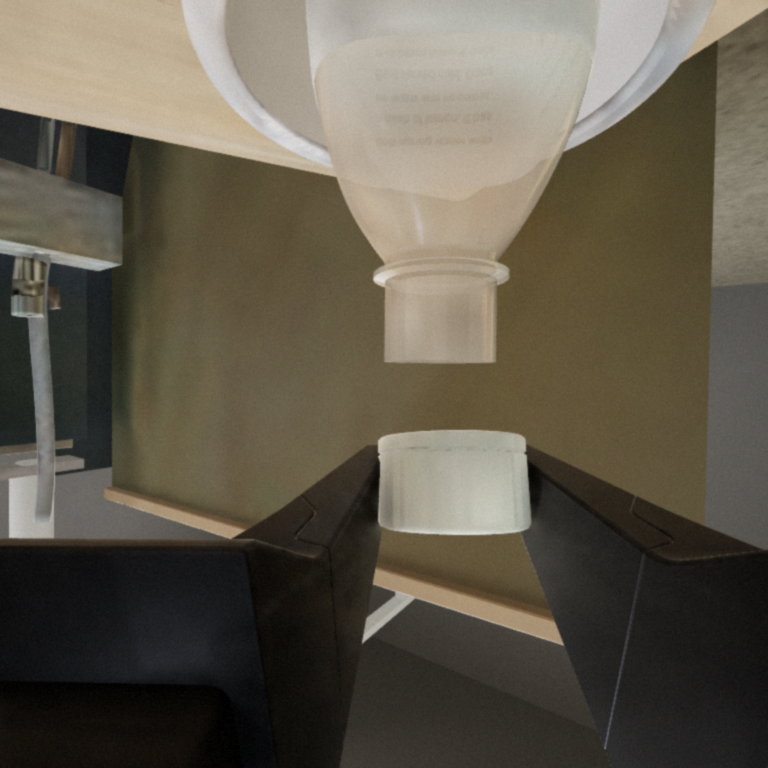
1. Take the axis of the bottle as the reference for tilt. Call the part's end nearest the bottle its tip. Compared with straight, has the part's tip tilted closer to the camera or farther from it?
Farther from the camera.
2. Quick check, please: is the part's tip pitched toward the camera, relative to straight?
No
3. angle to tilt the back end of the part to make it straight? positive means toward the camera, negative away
-14°
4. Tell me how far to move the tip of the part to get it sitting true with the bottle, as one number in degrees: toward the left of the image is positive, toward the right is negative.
-2°
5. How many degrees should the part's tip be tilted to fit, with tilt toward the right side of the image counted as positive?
2°
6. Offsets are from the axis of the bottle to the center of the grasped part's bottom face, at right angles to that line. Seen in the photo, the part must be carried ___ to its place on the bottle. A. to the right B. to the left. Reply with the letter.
B
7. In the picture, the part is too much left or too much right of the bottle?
Too much right
